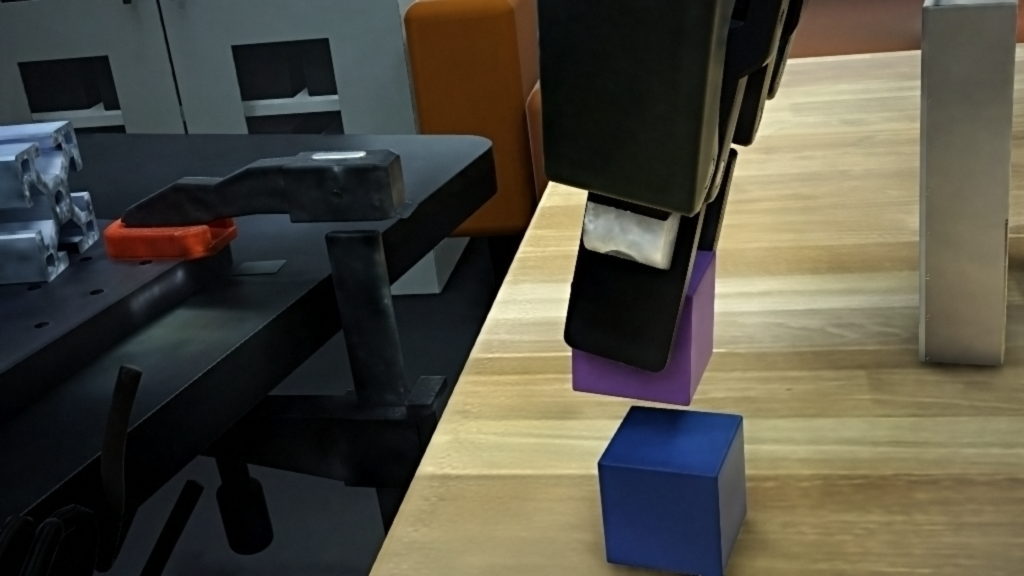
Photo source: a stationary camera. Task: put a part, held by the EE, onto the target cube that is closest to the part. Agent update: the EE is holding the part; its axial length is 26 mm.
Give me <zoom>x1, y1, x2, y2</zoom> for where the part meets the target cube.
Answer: <zoom>470, 240, 800, 570</zoom>
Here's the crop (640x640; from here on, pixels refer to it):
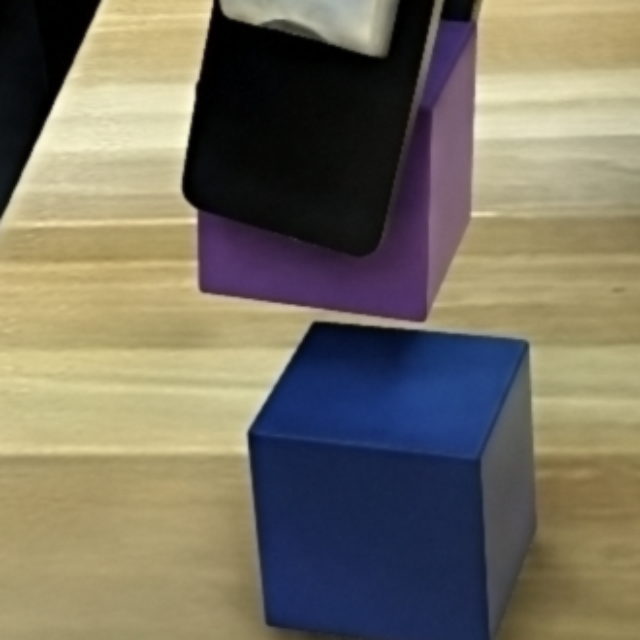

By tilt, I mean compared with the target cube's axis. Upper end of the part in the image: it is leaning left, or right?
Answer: right

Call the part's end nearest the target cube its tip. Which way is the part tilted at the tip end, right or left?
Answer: Left

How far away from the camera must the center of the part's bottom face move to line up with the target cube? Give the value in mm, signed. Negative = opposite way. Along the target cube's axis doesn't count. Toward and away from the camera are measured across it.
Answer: -12

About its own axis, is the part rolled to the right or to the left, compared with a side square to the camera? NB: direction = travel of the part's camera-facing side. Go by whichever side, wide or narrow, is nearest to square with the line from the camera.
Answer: Left

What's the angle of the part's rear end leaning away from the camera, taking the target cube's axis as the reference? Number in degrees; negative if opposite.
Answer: -1
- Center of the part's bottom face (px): (337, 256)
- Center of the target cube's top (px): (390, 383)
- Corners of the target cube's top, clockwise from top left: (312, 317), (532, 337), (479, 457), (243, 431)
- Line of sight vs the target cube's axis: 60°
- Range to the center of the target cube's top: 26.6 cm
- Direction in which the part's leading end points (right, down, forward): [0.04, 0.91, 0.40]
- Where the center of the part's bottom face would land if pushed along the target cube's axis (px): (343, 333)
